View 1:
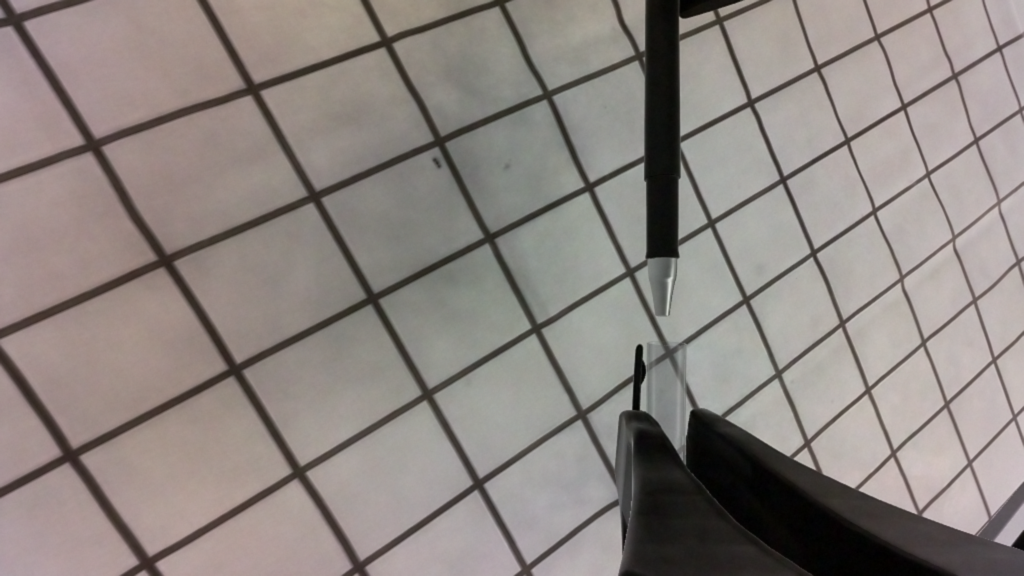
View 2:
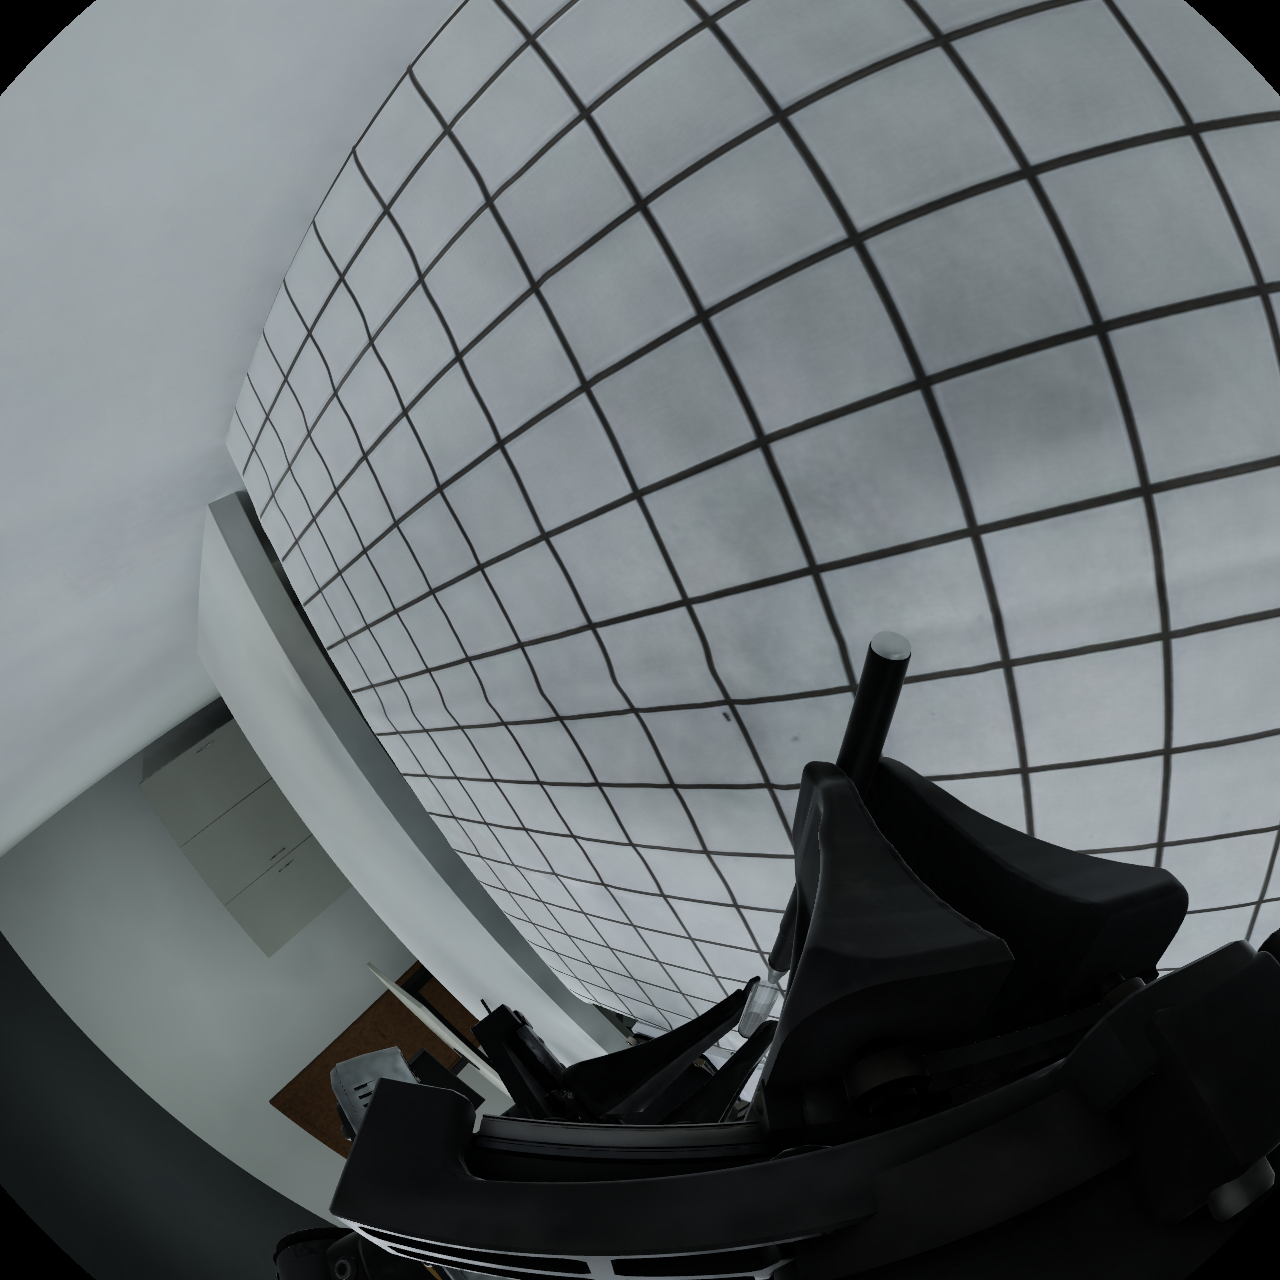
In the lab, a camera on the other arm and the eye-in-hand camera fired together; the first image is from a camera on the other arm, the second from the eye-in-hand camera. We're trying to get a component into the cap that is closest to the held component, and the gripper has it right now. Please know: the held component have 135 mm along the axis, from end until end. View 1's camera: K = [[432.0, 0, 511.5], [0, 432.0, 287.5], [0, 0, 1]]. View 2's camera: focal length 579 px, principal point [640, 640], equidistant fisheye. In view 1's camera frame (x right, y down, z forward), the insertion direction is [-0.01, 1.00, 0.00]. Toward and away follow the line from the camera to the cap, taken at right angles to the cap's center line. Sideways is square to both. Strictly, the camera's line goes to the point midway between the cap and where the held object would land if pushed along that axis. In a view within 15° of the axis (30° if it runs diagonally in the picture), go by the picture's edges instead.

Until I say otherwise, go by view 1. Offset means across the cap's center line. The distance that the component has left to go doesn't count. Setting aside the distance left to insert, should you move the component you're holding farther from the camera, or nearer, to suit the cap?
Nearer

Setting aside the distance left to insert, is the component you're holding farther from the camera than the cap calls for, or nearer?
Farther

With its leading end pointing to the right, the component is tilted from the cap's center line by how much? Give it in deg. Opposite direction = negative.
1

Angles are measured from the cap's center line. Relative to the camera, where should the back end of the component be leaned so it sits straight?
Toward the camera

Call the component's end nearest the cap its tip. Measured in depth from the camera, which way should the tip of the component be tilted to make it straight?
Away from the camera

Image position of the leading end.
[662, 316]

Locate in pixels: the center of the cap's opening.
[666, 343]

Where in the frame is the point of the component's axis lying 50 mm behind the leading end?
[661, 130]

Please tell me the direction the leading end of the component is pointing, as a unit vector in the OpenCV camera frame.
[-0.01, 1.00, -0.04]

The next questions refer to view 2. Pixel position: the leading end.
[772, 979]

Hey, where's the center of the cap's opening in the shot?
[764, 992]

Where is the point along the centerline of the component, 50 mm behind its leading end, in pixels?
[804, 904]

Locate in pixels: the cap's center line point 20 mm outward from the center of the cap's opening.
[773, 969]

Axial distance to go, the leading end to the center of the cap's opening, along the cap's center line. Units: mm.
7 mm

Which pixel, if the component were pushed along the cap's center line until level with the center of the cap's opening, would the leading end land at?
[769, 987]

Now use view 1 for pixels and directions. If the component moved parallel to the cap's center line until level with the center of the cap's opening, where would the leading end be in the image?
[662, 342]

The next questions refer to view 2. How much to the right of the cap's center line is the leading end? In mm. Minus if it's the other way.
1
